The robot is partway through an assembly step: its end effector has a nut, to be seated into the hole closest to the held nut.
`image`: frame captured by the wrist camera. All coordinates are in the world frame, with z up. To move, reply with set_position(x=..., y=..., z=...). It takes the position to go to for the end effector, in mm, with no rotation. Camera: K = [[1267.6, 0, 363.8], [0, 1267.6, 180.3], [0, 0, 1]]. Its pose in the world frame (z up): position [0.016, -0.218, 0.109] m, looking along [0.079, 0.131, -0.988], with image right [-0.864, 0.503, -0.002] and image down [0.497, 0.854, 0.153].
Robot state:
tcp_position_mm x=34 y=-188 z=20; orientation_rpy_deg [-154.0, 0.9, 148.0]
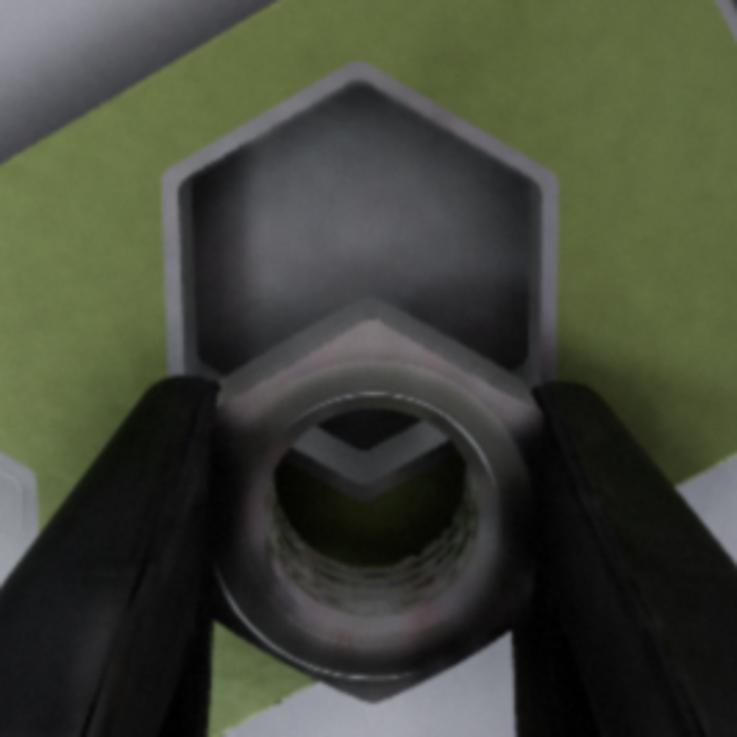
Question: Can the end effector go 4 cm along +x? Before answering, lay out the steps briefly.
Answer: Now at x=34 y=-188 z=20
Move by x=40 y=0 z=0
x: 34 + 40 = 74
y: -188 + 0 = -188
z: 20 + 0 = 20
So: set_position(x=74, y=-188, z=20)
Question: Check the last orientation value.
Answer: [-154.0, 0.9, 148.0]
